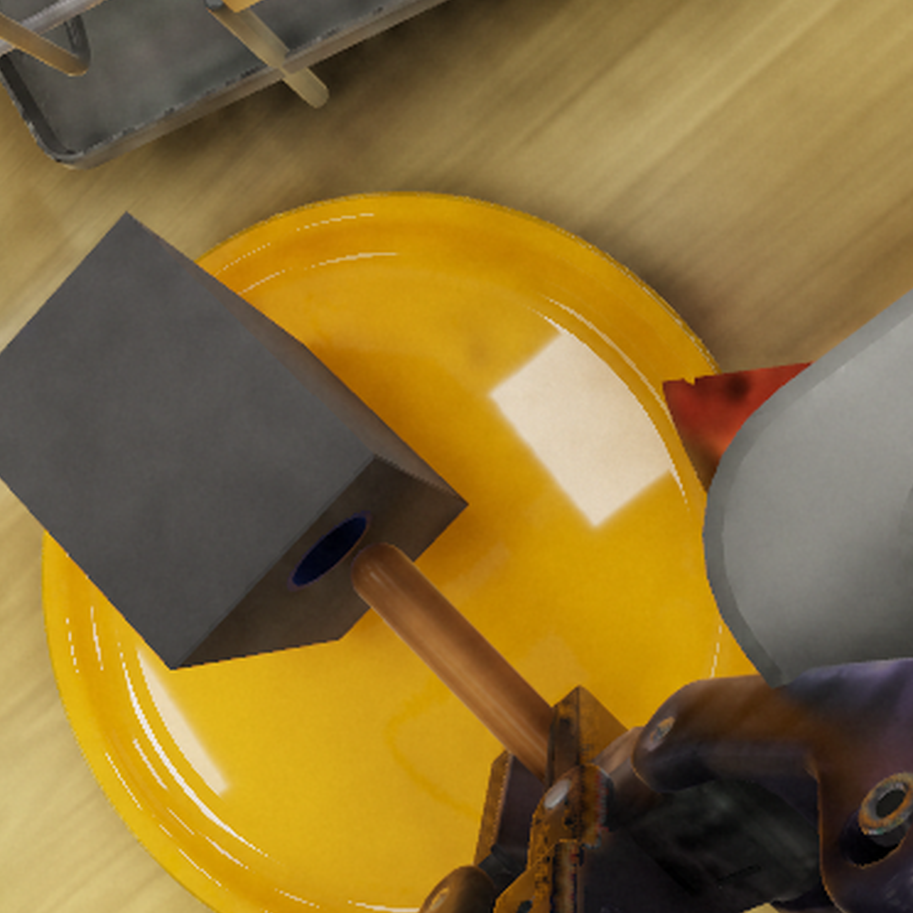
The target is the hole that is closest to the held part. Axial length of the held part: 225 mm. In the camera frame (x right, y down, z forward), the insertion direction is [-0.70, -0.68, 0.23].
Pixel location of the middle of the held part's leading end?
(359, 551)
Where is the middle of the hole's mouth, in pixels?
(330, 551)
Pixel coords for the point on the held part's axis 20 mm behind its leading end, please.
(441, 636)
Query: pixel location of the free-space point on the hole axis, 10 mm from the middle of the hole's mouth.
(372, 593)
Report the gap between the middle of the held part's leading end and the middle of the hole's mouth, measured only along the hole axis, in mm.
2.4
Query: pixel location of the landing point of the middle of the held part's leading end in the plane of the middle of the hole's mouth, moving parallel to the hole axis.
(350, 541)
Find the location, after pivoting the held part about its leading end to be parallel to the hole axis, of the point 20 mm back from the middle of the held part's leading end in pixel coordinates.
(442, 635)
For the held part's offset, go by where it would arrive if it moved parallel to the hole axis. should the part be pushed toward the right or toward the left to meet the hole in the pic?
toward the left
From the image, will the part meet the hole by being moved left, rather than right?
Yes
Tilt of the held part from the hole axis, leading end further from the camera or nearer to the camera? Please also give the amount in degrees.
8 degrees nearer
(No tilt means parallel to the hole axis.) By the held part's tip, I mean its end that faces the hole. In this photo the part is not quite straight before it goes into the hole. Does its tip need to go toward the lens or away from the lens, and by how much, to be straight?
Away from the lens, 8°
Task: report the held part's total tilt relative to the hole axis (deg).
8
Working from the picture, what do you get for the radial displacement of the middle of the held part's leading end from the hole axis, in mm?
6.1
